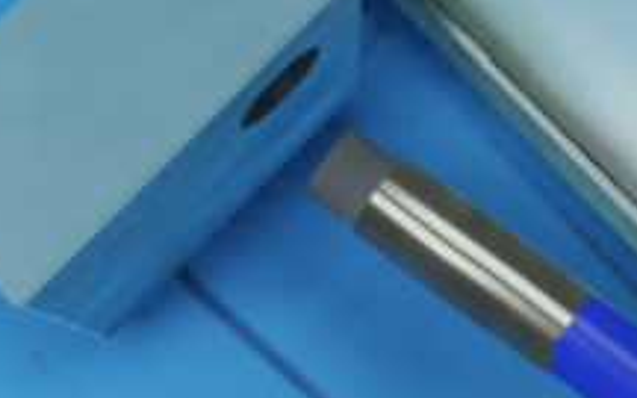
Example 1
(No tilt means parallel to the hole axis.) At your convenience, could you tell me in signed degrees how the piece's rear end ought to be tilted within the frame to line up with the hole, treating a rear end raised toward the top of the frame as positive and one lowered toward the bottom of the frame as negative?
-8°
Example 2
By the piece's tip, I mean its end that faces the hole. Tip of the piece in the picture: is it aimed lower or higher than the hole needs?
lower
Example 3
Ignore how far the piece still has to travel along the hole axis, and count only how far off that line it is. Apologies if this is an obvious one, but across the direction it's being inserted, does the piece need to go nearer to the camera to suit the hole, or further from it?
nearer
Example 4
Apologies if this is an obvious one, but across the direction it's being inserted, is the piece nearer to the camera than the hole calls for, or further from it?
further
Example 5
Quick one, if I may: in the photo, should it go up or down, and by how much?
Up, 1.8 mm
